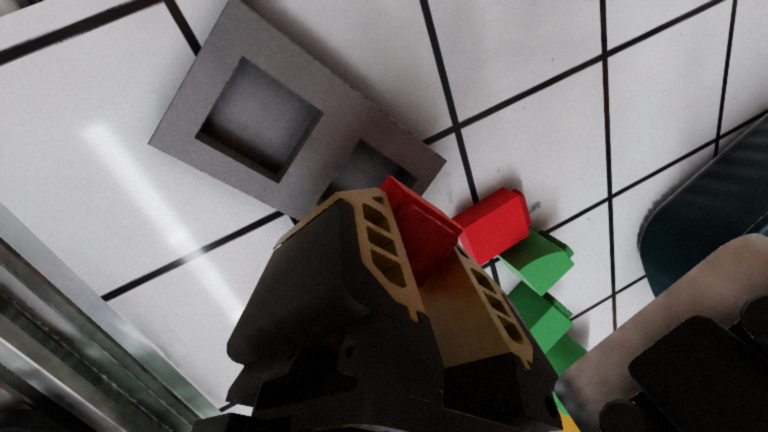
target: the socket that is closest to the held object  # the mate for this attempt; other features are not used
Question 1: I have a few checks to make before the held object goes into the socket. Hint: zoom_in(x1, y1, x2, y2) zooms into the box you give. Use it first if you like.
zoom_in(270, 120, 470, 320)
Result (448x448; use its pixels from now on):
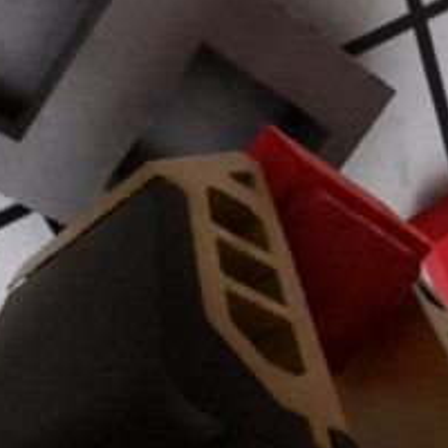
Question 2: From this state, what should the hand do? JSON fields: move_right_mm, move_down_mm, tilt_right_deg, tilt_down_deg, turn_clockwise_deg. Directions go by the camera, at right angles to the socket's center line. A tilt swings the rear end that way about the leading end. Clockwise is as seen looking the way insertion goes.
{"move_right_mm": -3.4, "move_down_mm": -5.6, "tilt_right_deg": 1, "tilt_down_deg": -1, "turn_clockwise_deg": -1}
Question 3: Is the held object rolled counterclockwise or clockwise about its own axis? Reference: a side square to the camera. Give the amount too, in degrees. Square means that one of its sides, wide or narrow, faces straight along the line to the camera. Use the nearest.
Counterclockwise, 18.6°
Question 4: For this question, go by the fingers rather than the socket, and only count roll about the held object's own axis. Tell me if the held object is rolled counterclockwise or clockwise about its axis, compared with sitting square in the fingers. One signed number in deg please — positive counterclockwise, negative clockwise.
0.2
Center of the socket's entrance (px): [221, 159]
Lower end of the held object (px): [278, 231]
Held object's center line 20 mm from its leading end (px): [317, 283]
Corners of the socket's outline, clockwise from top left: [201, 40], [332, 131], [238, 263], [102, 188]
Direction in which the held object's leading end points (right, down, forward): [-0.30, -0.41, 0.86]
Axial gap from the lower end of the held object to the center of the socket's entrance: 27.0 mm
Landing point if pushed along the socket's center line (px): [236, 181]
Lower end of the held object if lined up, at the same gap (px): [261, 207]
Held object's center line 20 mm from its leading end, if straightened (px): [319, 280]
